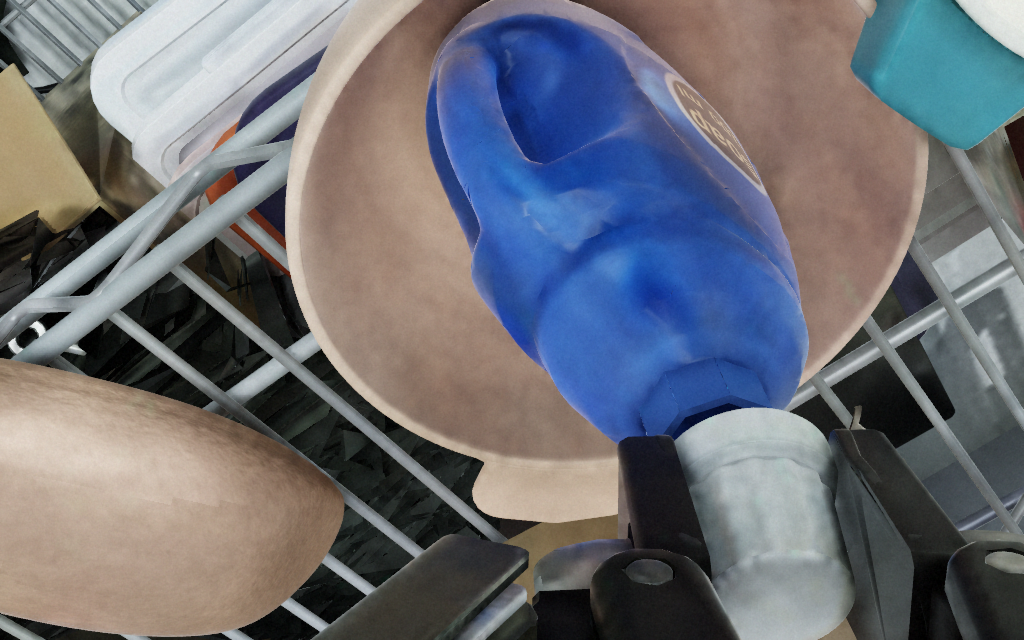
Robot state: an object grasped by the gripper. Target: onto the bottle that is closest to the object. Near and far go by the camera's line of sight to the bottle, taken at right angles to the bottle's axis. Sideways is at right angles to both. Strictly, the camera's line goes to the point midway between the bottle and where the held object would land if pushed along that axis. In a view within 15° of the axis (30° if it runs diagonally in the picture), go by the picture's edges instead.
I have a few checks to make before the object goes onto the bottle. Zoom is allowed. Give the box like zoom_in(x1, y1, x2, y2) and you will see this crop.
zoom_in(580, 250, 970, 640)
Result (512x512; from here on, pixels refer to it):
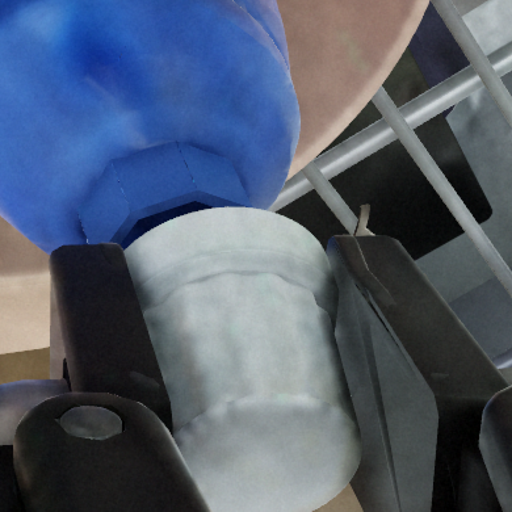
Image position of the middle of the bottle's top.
[181, 258]
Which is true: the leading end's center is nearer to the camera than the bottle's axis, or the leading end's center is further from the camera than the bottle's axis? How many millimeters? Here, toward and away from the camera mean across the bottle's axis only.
3.4 mm nearer
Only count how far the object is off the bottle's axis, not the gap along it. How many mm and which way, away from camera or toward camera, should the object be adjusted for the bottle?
3.4 mm away from the camera.
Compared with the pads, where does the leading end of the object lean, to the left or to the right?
left
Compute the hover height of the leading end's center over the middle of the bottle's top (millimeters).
9.2
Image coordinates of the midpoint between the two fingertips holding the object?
[216, 328]
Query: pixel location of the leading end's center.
[213, 290]
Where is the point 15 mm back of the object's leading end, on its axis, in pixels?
[242, 400]
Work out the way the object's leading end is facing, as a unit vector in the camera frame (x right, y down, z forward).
[-0.04, -0.63, 0.78]
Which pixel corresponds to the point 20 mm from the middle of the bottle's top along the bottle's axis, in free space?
[235, 392]
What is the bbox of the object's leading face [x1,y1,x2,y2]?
[98, 204, 329, 368]
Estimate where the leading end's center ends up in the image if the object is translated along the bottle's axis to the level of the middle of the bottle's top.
[189, 232]
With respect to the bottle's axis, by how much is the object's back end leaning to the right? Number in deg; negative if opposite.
-6
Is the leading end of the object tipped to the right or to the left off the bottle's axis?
right
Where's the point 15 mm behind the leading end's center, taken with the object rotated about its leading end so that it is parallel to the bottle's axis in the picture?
[257, 396]
